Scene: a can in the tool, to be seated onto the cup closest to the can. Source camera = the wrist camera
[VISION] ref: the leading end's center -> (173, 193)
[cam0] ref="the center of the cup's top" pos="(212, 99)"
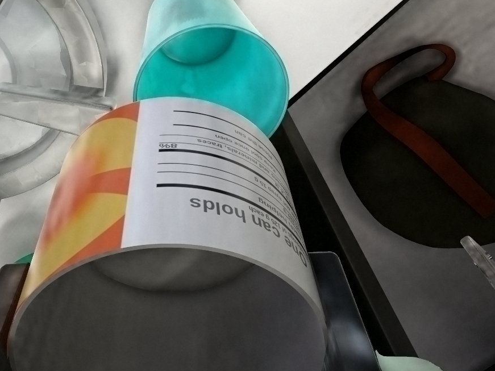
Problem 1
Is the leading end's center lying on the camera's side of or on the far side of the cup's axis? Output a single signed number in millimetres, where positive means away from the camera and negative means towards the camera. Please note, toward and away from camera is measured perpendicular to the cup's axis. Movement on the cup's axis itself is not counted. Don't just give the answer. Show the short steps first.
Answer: Leading end at (173, 193), cup at (212, 99)
Gap along the axis ≈ 21.0 mm
Pushed straight on, it lands at (169, 153)
Its miss has a component of 46.6 px away from the camera
Scale that way ≈ 2.72 px/mm
Offset = 46.6 / 2.72 = 17.1 mm
Answer: 17.1

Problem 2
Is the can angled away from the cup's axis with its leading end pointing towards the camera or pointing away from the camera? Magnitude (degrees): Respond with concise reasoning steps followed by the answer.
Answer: Leading end at (173, 193)
50 mm back along its center line: (170, 342)
If it were straight, that would be at (186, 339)
The difference has a component of 1.3 px away from the camera
At about 3.23 px/mm, that's 1.3 / 3.23 = 0.4 mm
Its back end leans asin(0.4 / 50) = 0° that way
Answer: 0°
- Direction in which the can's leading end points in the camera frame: [-0.01, -0.49, 0.87]
